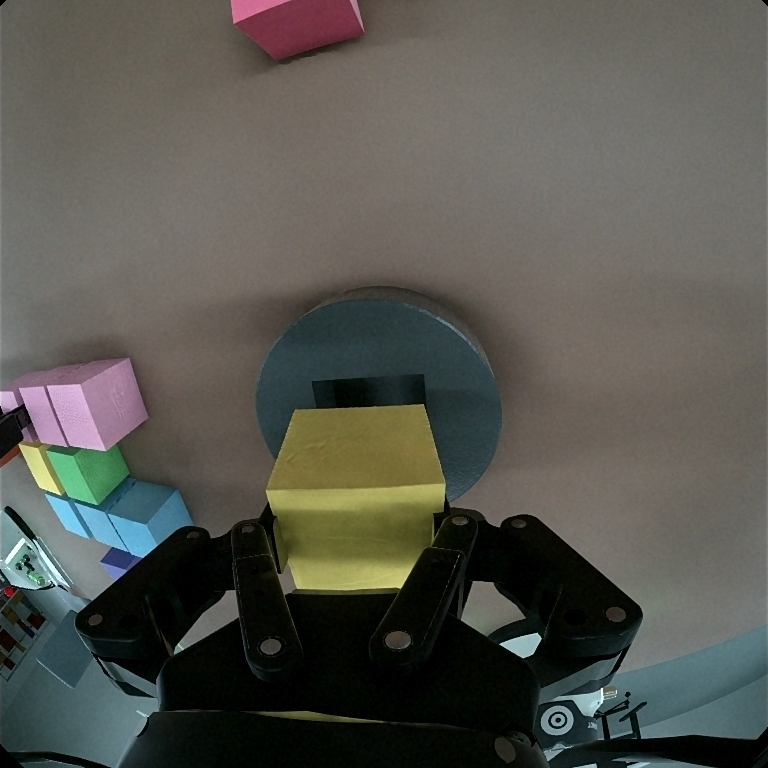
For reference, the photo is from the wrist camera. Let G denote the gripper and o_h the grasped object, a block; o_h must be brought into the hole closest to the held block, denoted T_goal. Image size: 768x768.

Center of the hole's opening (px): [372, 426]
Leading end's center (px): [362, 458]
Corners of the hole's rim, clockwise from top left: [310, 380], [424, 373], [431, 468], [330, 469]
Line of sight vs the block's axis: 36 degrees
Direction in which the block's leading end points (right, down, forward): [-0.03, -0.42, 0.91]
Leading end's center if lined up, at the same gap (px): [362, 458]
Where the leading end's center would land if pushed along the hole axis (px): [372, 426]
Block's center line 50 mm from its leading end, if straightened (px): [340, 527]

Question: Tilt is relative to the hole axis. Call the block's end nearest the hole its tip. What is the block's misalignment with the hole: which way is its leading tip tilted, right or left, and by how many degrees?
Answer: Left, 9 degrees

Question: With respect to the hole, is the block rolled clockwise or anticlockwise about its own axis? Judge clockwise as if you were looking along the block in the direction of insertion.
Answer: Clockwise

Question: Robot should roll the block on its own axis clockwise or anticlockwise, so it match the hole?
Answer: anticlockwise
